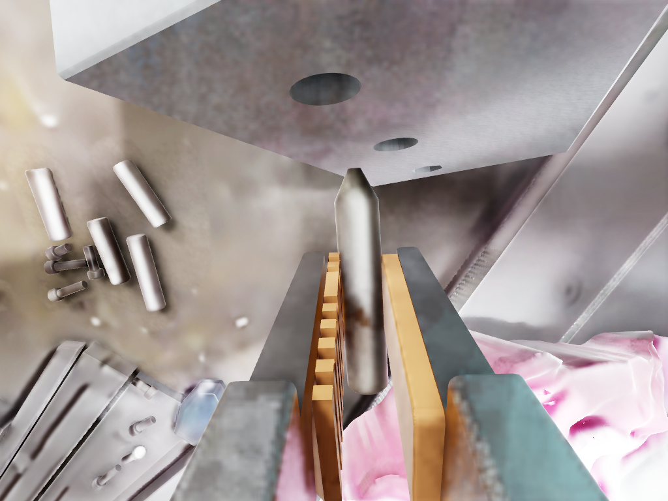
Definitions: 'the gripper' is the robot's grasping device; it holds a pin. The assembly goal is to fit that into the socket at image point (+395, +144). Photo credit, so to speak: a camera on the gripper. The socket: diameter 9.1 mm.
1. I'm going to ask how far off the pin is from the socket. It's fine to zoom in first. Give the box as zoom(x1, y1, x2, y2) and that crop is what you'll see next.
zoom(230, 80, 480, 330)
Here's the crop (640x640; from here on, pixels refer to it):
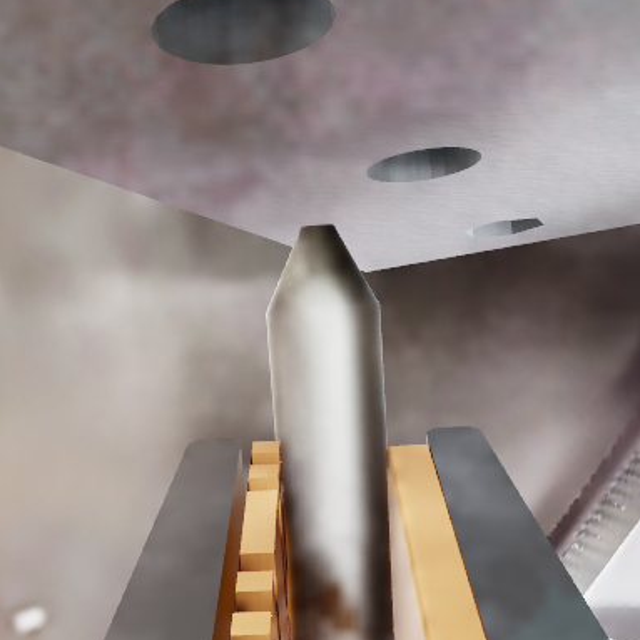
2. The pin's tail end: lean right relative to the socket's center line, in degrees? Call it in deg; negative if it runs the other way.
-2.7
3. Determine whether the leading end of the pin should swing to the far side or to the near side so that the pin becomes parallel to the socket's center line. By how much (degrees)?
9.1° to the far side
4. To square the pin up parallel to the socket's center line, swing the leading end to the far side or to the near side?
far side
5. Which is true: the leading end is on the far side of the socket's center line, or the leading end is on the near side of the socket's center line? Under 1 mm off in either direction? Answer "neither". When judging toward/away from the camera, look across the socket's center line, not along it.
near side
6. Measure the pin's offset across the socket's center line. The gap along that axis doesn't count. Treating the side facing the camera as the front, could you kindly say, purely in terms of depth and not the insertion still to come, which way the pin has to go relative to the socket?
Toward the back
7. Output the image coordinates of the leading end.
(317, 225)
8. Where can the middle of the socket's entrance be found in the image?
(423, 165)
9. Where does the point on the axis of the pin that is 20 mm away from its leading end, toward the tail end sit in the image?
(334, 493)
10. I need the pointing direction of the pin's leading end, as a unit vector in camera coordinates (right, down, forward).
[-0.07, -0.98, -0.16]
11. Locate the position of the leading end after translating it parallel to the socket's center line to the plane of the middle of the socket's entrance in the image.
(309, 152)
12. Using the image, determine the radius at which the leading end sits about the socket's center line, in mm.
11
